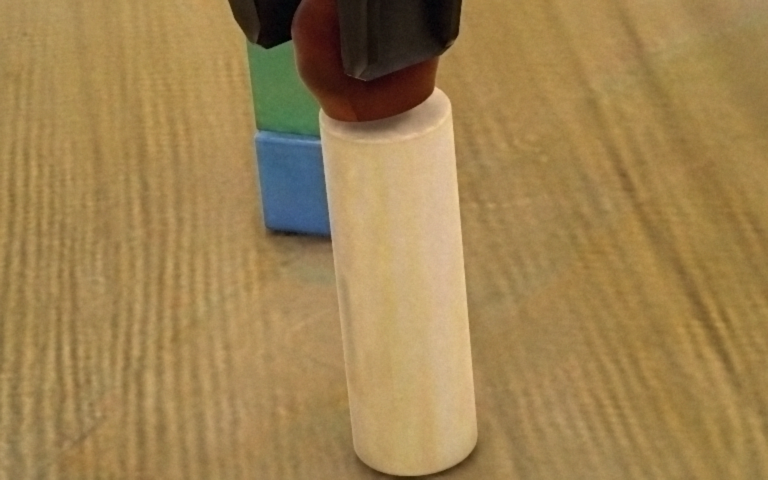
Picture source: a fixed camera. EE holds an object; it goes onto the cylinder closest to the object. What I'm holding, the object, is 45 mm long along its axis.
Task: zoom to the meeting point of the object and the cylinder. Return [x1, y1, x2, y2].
[240, 0, 520, 280]
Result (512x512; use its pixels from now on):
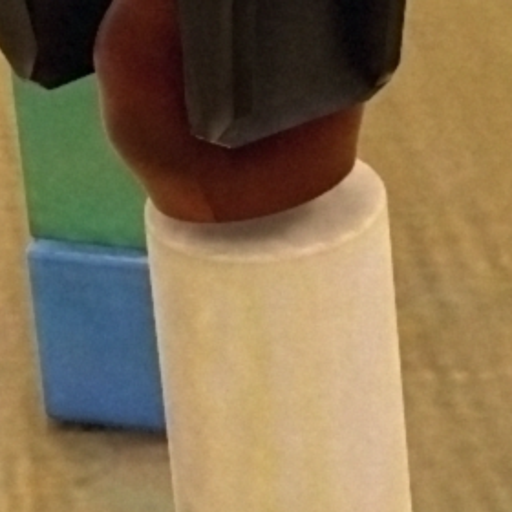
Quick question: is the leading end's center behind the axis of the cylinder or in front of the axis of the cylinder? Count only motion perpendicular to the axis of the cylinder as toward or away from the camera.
In front
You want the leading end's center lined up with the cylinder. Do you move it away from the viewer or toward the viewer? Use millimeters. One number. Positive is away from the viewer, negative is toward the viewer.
+1.4
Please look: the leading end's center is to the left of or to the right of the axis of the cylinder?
Left
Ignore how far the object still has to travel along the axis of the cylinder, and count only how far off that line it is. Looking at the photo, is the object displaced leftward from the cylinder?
Yes
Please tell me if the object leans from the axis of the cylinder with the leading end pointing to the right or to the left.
Right
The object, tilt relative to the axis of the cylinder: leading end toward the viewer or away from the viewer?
Toward
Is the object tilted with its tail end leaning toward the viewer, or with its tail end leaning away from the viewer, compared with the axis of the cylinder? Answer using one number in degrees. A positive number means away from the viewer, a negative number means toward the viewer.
+4.1
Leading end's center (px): (253, 176)
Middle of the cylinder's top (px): (264, 196)
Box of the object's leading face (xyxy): [148, 129, 359, 224]
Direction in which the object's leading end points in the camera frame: [0.21, 0.88, 0.43]
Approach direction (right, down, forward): [0.08, 0.86, 0.50]
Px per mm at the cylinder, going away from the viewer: 3.8
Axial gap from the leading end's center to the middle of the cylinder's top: 3.5 mm
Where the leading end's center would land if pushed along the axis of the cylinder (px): (256, 202)
